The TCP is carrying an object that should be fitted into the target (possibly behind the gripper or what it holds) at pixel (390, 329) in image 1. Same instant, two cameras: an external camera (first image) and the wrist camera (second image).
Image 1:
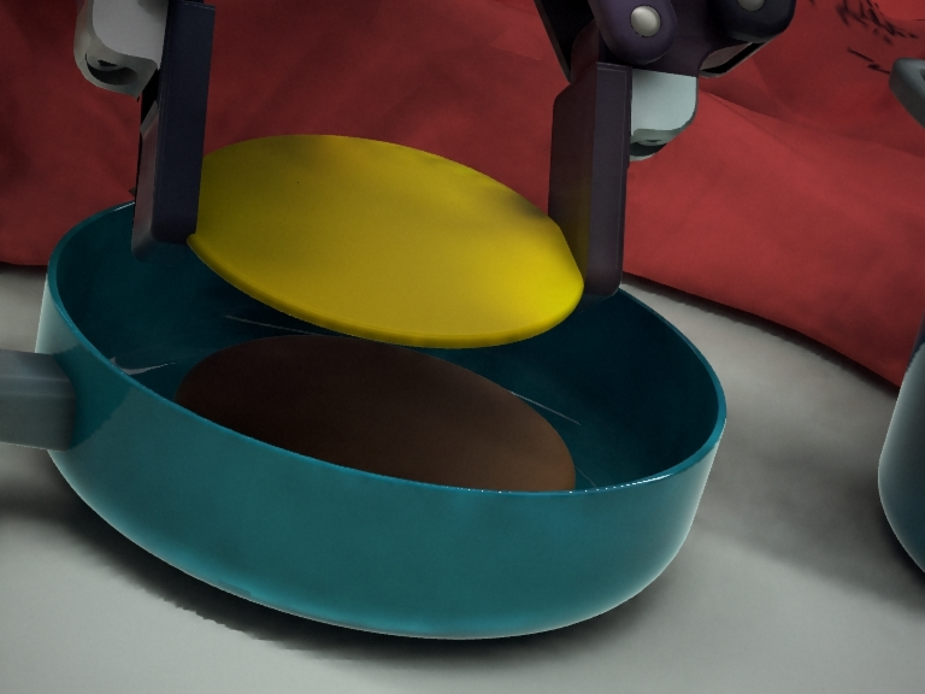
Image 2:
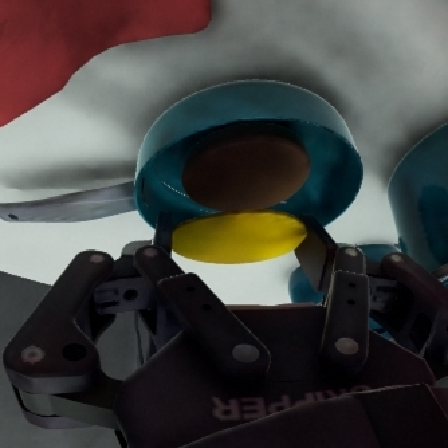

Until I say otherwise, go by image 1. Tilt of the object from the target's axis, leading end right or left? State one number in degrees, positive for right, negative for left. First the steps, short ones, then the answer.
Leading end at (379, 241)
10 mm back along its center line: (393, 185)
If it were straight, that would be at (393, 183)
The difference has a component of 0.7 px right
At about 6.42 px/mm, that's 0.7 / 6.42 = 0.1 mm
Its rear end leans asin(0.1 / 10) = 1° that way, so its leading end points left
Answer: -1
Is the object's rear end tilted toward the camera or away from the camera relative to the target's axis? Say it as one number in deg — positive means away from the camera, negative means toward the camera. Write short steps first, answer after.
If it were straight, the object would be seen about 69° from end-on
It's seen about 64° from end-on
Its rear end leans 69 - 64 = 5° toward the camera, so its leading end points away from the camera
Answer: -5
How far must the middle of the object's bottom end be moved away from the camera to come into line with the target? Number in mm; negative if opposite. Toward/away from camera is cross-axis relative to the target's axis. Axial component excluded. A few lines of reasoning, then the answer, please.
Image 1: leading end at (379, 241), target at (390, 329)
Image 2: leading end at (237, 238), target at (250, 201)
Let g be the gap along the axis, d the offset away from image 1's camera, and s the offset to the right in image 1
s ≈ -5.0 mm
In image 1 it looks 13.0 mm out along the axis: 0.92 g + 0.39 d = 13.0
In image 2 it looks 16.8 mm out along the axis: 0.85 g - 0.45 d + 0.26 s = 16.8
Solving: g = 17.3 mm, d = -7.5 mm
Answer: 7.5
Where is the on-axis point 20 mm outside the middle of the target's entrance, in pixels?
(417, 217)
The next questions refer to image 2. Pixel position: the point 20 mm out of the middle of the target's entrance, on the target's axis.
(254, 238)
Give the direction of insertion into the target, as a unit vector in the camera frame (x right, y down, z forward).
[0.04, -0.79, 0.62]
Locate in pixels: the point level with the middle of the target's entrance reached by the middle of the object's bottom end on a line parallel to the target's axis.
(234, 207)
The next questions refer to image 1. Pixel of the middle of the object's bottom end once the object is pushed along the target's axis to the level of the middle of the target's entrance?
(356, 339)
